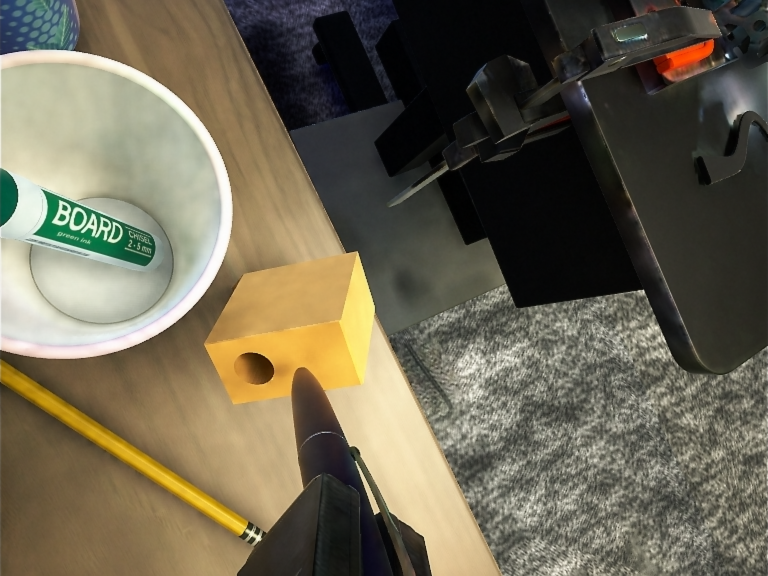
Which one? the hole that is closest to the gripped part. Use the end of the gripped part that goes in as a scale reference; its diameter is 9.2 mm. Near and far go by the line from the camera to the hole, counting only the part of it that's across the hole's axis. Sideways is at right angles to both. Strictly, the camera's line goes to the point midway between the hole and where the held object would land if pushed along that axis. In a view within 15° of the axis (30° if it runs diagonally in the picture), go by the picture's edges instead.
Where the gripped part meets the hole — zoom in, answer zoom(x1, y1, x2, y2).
zoom(170, 280, 410, 520)
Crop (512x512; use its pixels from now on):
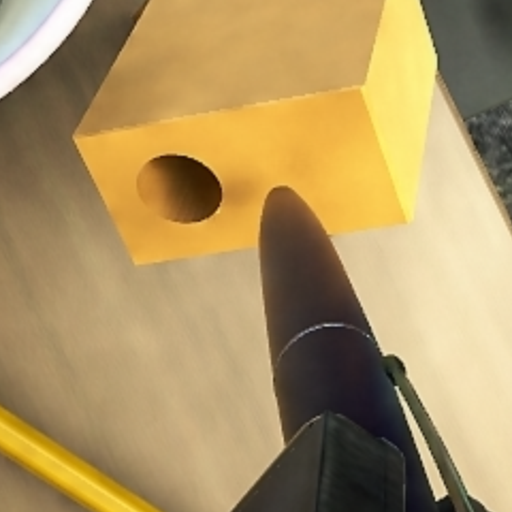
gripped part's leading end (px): [281, 202]
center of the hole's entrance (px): [179, 189]
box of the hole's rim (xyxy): [136, 154, 222, 223]
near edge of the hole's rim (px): [189, 157]
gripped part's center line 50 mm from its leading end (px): [311, 308]
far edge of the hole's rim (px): [169, 220]
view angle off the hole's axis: 41°
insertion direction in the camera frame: [0.07, -0.51, 0.86]
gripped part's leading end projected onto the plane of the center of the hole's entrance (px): [291, 172]
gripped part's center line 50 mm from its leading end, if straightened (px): [199, 475]
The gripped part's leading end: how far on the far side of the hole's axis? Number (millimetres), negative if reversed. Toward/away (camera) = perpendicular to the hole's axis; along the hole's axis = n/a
-10.5
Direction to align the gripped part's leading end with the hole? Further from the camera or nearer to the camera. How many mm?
further, 10.5 mm
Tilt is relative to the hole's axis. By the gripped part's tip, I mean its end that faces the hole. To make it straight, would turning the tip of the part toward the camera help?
Yes
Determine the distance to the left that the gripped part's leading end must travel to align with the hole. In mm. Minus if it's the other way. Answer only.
15.4
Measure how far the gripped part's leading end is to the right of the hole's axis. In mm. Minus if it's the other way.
15.4
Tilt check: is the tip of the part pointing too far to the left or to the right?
left
